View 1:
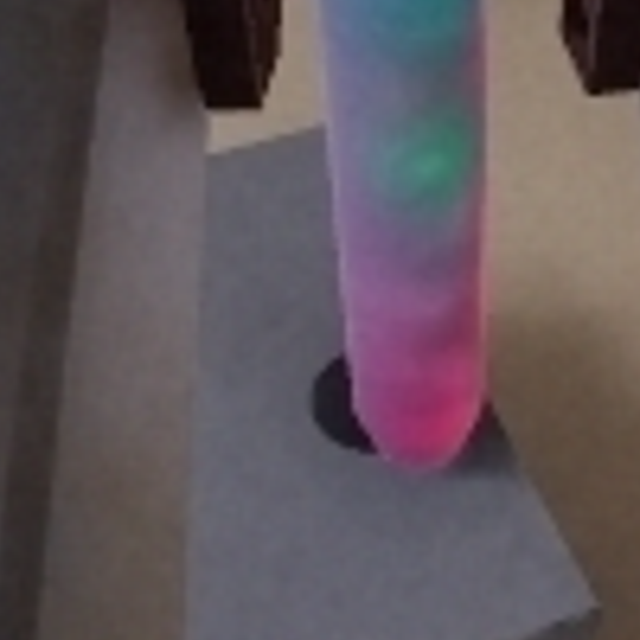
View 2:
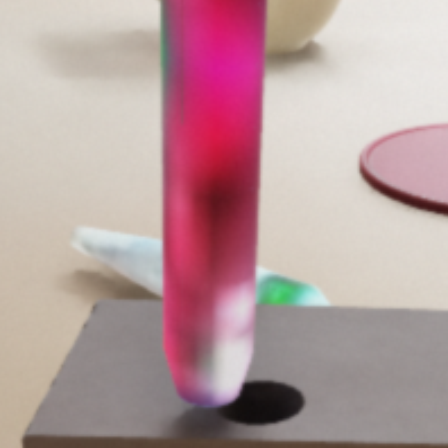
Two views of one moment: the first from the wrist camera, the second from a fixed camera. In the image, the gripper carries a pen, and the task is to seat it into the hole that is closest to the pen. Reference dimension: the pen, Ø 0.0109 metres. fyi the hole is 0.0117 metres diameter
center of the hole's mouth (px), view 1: x=374, y=399
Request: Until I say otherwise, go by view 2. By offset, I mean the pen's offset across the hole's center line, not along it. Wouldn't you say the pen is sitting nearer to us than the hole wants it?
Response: Yes
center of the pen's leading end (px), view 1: x=419, y=433
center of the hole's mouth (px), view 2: x=259, y=402
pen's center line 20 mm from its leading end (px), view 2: x=210, y=247
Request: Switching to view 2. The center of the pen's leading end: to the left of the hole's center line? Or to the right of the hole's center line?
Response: left
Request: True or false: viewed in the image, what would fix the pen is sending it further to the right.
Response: True
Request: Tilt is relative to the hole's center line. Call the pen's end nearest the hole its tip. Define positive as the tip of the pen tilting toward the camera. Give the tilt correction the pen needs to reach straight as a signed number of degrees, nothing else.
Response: 2
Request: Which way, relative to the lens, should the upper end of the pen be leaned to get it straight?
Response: Away from the lens
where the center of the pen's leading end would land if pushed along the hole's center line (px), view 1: x=419, y=445
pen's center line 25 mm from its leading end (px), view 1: x=412, y=269
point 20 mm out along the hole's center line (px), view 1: x=367, y=290
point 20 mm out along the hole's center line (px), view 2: x=251, y=261
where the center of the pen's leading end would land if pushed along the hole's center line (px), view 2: x=209, y=408
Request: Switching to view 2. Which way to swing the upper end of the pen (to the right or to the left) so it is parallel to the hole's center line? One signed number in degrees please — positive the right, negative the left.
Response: -5
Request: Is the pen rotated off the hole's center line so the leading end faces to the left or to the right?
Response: left
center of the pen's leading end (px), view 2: x=208, y=390
